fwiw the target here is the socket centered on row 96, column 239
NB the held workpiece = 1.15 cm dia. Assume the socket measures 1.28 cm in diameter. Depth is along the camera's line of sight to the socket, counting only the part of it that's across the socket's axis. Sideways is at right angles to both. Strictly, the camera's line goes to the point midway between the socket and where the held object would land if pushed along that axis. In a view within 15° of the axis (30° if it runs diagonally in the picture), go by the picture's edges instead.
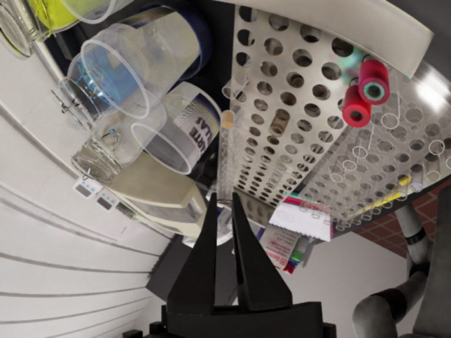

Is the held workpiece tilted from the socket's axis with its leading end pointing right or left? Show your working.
Leading end at (227, 111)
50 mm back along its center line: (225, 167)
If it were straight, that would be at (193, 157)
The difference has a component of 32.0 px right
At about 1.41 px/mm, that's 32.0 / 1.41 = 22.7 mm
Its rear end leans asin(22.7 / 50) = 27° that way, so its leading end points left
Final answer: left
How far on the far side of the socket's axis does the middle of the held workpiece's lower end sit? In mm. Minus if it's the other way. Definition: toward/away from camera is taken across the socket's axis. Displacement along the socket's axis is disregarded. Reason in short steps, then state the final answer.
Leading end at (227, 111), socket at (239, 96)
Gap along the axis ≈ 15.3 mm
Pushed straight in, it lands at (236, 100)
Its miss has a component of 5.2 px to the far side
Scale that way ≈ 0.76 px/mm
Offset = 5.2 / 0.76 = 6.8 mm
Final answer: 6.8
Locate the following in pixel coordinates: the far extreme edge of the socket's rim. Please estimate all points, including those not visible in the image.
(236, 100)
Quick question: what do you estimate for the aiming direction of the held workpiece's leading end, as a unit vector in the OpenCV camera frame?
[0.04, -0.92, 0.38]
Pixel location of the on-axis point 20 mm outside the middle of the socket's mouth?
(227, 110)
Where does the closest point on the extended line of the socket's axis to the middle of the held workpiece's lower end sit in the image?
(230, 107)
